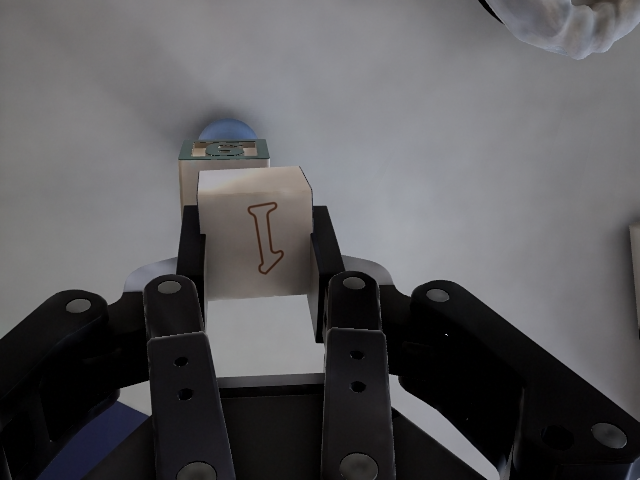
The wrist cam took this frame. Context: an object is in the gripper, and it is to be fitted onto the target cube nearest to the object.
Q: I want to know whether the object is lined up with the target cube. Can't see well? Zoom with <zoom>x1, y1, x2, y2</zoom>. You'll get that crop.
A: <zoom>110, 60, 380, 330</zoom>
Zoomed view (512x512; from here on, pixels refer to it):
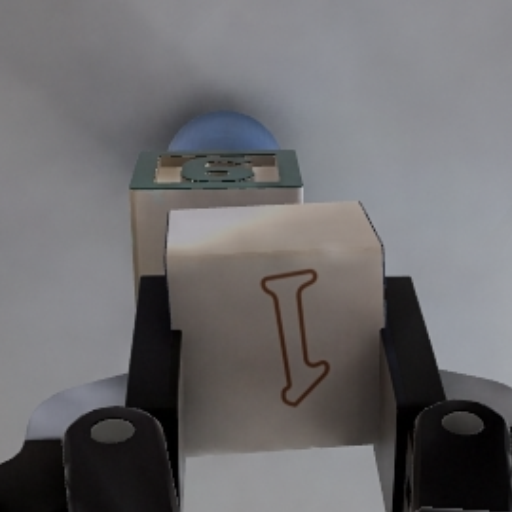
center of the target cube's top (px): (219, 272)
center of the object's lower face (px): (270, 294)
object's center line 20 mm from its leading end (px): (274, 333)
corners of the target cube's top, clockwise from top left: (127, 187), (303, 185), (305, 351), (137, 356)
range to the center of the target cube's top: 22.5 cm
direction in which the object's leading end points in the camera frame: [-0.13, -0.32, 0.94]
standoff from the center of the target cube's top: 16 mm
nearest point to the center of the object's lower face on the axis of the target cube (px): (217, 300)
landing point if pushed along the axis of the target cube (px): (267, 266)
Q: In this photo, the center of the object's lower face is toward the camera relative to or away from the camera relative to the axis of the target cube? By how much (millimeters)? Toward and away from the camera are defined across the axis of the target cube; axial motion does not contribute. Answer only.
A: 1 mm toward
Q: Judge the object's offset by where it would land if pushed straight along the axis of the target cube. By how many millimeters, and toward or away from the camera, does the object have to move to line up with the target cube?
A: 1 mm away from the camera.
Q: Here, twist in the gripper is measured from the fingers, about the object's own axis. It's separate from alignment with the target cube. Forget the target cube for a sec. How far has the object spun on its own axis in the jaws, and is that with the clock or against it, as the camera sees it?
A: 3 degrees against the clock
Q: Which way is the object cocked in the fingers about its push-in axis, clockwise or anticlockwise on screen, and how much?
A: anticlockwise, 3°
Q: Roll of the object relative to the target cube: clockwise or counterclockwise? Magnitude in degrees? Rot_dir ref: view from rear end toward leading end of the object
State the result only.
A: 2 deg counterclockwise
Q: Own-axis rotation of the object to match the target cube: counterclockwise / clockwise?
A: clockwise
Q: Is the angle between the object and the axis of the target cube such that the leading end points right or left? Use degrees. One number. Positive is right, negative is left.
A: 0
